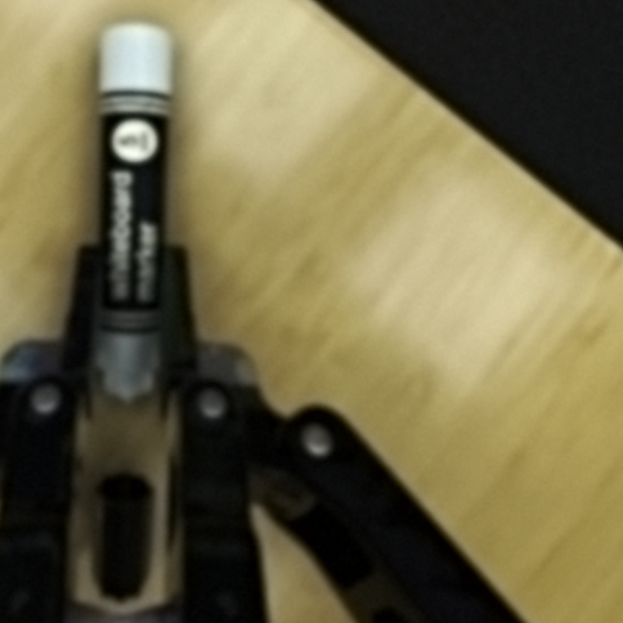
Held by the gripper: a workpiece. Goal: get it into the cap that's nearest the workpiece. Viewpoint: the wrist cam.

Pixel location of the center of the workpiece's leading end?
(127, 401)
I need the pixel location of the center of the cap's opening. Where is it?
(124, 488)
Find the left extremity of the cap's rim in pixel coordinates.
(99, 487)
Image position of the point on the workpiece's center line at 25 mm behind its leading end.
(129, 310)
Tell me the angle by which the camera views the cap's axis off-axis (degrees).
59
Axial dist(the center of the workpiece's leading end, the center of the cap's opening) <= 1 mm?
no
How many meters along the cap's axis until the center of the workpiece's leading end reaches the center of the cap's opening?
0.0232 m
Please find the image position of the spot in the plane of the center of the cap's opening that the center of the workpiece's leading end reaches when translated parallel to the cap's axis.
(124, 484)
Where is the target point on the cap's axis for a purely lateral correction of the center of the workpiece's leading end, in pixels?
(127, 403)
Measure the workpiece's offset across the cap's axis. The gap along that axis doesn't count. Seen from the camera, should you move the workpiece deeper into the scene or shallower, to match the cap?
Shallower
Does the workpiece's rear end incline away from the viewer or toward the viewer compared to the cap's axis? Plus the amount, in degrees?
1 degree toward
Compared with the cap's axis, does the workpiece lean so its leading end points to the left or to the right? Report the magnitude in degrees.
1 degree right
